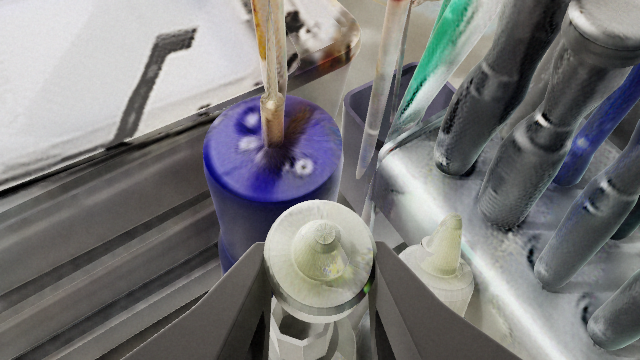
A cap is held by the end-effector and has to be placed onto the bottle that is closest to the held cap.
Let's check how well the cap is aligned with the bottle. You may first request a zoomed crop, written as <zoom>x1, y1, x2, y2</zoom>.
<zoom>140, 20, 460, 340</zoom>
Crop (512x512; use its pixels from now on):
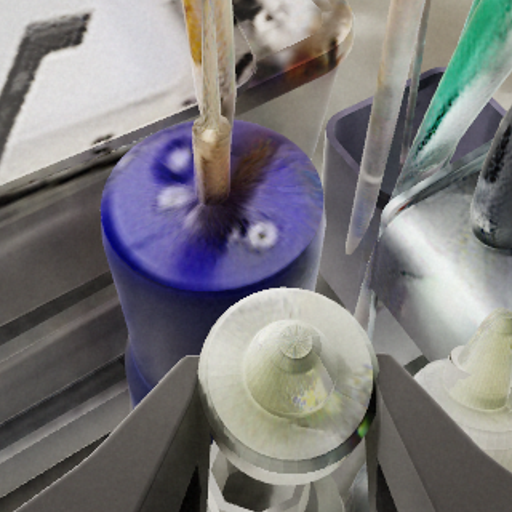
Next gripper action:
Swing the cap's tail end 14° away from the viewer, pivoting on its bottom. Move the cap 4 mm to the left. Then slide it straight on.
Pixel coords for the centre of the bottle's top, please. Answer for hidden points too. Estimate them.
(256, 467)
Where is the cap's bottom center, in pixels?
(284, 405)
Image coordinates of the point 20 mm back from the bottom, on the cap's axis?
(285, 375)
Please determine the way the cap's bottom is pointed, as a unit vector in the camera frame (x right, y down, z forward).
[-0.01, 0.34, 0.94]
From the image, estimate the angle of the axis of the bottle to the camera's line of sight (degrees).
20
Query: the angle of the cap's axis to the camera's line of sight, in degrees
10
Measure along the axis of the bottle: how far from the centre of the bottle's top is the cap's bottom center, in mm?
24 mm
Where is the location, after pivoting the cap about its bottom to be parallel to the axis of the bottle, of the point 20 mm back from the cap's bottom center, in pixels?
(285, 338)
